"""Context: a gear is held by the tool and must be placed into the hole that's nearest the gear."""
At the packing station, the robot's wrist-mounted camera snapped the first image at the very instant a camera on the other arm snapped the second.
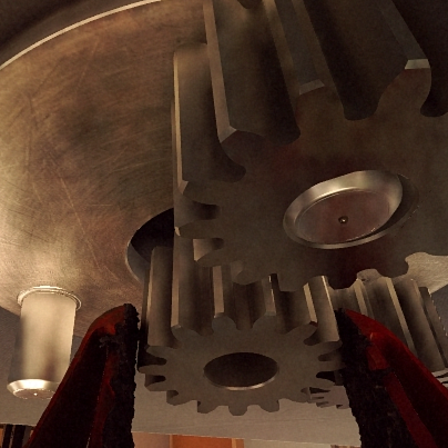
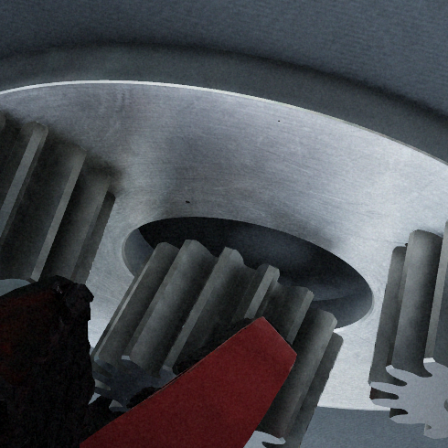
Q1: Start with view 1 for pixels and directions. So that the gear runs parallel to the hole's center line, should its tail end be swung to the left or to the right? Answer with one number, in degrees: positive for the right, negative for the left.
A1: 1

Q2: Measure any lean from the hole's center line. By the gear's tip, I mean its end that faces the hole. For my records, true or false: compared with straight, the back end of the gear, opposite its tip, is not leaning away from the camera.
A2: True

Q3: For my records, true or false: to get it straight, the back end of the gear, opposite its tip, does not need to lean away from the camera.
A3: False

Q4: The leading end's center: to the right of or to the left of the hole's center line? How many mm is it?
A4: 0 mm

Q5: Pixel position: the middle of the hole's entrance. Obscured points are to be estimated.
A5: [228, 258]

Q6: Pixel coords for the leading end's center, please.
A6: [231, 275]

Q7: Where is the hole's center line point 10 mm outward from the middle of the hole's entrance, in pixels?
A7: [232, 294]

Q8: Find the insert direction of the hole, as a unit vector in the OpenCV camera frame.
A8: [-0.04, -0.80, 0.60]

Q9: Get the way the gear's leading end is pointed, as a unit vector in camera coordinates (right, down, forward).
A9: [0.00, -0.68, 0.74]

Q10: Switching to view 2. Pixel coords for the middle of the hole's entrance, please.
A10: [247, 280]

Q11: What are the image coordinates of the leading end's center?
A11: [244, 301]

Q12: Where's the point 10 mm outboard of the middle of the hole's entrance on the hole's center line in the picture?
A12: [235, 327]

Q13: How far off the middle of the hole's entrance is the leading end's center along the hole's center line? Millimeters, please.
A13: 5 mm

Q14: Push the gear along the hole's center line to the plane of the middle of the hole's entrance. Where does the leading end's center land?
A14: [250, 280]

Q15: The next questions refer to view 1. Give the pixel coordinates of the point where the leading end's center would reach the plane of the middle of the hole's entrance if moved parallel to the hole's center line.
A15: [230, 258]

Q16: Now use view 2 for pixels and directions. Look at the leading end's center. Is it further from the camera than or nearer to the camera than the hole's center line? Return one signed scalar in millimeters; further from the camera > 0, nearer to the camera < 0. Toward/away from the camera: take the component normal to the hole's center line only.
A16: 0

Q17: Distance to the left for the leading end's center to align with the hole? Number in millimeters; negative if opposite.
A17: 0
